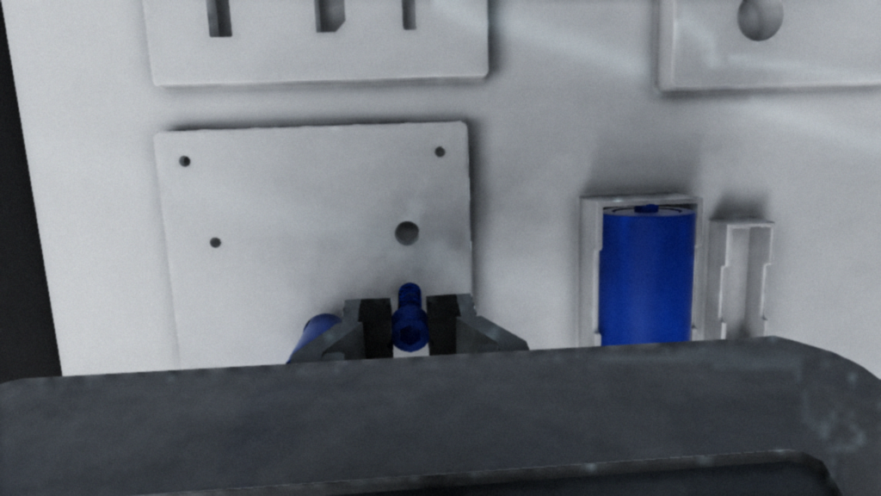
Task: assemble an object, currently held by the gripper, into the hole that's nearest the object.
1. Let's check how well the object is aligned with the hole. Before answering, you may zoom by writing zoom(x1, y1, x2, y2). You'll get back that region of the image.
zoom(340, 200, 570, 430)
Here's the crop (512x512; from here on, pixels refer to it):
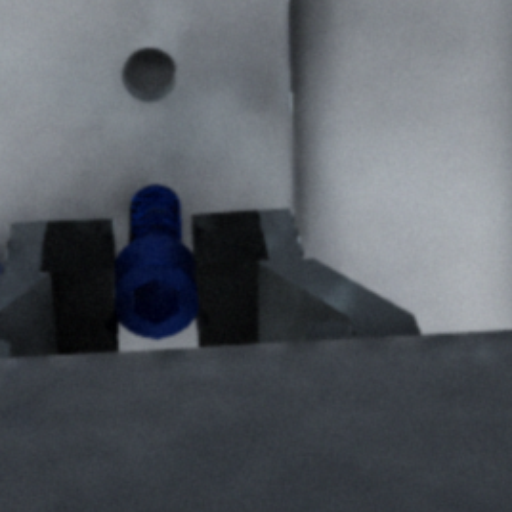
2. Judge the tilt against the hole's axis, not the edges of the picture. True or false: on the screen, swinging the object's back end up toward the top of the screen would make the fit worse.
False
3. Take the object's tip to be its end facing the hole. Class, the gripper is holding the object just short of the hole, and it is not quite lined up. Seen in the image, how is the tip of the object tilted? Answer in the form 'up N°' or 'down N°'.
up 14.3°
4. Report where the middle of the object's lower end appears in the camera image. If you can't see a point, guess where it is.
(155, 205)
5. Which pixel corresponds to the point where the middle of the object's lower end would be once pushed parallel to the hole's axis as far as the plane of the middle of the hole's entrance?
(154, 191)
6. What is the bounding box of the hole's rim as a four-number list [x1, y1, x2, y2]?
[123, 48, 176, 101]
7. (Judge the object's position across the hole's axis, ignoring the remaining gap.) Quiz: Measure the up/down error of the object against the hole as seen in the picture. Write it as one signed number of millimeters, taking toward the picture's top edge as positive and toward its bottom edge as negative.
-19.8 mm
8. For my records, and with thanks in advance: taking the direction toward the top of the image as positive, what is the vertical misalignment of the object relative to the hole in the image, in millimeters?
-19.8 mm
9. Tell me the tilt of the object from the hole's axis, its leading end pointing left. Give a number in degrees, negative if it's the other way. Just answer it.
-0.3
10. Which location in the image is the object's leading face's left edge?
(129, 205)
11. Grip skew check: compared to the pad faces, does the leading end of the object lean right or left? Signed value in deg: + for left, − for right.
-1.1
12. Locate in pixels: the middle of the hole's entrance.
(149, 74)
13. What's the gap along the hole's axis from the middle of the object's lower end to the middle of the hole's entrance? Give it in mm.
Can't tell exactly when looking along the axis: about 0 to 19 mm. A look from the side would settle it.
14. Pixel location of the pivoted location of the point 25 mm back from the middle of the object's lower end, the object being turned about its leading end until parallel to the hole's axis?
(156, 249)
